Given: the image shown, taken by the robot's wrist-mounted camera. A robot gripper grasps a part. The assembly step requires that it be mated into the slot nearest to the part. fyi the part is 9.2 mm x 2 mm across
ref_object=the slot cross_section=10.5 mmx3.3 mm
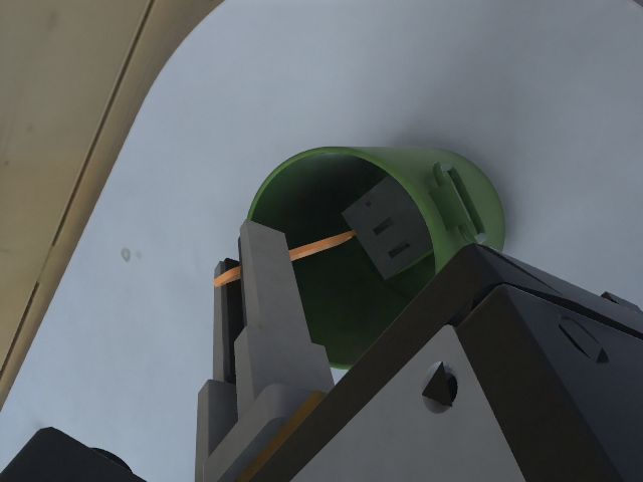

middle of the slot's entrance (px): (383, 226)
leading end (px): (348, 236)
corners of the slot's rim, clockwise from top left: (372, 229), (390, 216), (394, 222), (376, 235)
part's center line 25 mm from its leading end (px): (314, 247)
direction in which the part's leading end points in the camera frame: [0.53, -0.17, 0.83]
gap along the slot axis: 25.1 mm
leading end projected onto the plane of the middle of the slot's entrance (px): (375, 228)

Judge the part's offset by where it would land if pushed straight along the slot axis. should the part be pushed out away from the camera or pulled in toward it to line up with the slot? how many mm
pulled in toward the camera, 3.7 mm

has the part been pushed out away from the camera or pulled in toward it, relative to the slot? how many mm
pushed out away from the camera, 3.7 mm

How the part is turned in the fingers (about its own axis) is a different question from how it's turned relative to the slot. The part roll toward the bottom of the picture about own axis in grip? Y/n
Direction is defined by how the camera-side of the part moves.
yes

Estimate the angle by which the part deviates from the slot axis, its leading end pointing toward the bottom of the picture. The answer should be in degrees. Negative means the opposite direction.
-0.6

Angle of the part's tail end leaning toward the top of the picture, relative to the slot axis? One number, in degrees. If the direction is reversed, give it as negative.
-0.6

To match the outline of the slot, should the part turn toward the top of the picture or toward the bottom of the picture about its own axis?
up

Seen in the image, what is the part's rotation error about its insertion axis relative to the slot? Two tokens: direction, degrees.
clockwise 6.5

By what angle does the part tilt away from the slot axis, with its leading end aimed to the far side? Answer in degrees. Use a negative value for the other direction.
-0.8

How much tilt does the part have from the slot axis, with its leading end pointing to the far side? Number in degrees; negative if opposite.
-0.8
